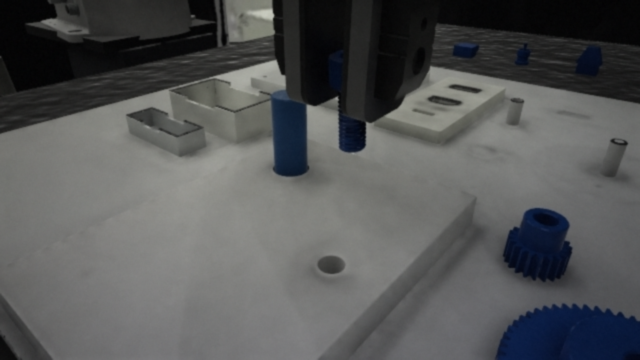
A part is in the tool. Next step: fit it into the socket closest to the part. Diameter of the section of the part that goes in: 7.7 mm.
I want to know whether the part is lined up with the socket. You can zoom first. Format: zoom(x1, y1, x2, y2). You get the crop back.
zoom(250, 100, 460, 310)
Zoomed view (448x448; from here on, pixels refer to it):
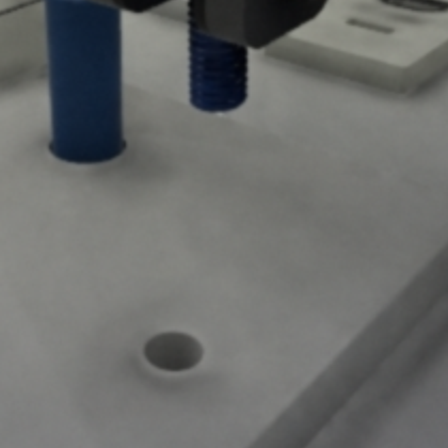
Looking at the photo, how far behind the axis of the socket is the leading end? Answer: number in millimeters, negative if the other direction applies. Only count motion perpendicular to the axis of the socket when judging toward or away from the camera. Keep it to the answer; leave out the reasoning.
1.9
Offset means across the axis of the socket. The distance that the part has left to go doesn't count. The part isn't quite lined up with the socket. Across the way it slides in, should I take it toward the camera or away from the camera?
toward
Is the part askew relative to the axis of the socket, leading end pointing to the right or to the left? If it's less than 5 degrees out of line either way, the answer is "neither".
neither
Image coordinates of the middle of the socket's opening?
(174, 350)
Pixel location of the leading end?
(218, 100)
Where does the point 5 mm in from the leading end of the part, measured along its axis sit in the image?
(218, 66)
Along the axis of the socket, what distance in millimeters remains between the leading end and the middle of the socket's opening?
42.0 mm
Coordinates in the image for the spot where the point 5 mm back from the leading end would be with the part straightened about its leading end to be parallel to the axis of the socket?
(219, 65)
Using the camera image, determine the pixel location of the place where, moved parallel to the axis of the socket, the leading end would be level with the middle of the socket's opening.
(208, 343)
